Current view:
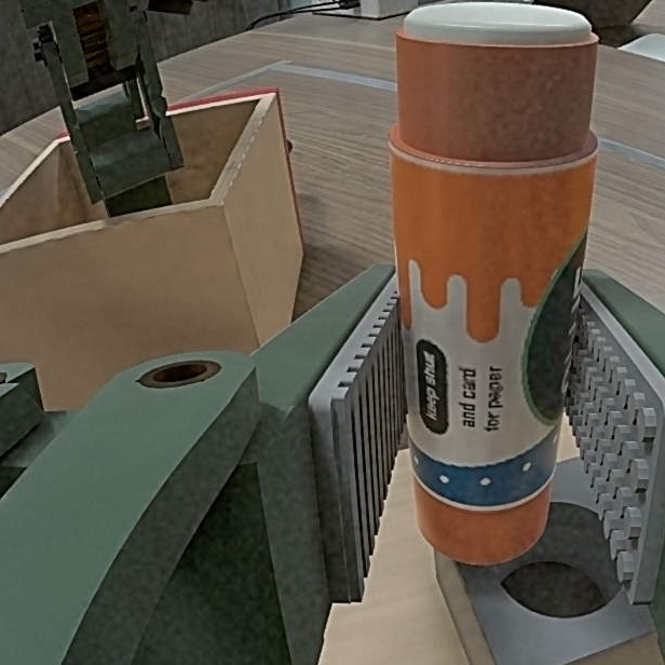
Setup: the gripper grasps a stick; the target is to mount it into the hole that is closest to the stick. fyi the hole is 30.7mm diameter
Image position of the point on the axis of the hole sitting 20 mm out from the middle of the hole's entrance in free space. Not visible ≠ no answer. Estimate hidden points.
[571, 504]
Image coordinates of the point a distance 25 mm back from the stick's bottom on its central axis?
[484, 423]
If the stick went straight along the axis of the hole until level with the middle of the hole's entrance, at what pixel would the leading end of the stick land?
[481, 548]
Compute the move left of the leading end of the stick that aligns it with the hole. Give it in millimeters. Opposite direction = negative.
-18.1
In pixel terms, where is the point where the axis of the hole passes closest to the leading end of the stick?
[568, 521]
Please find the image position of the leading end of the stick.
[481, 511]
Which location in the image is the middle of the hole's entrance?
[561, 556]
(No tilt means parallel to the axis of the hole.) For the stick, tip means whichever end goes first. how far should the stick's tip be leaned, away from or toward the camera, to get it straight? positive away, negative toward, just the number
+4°
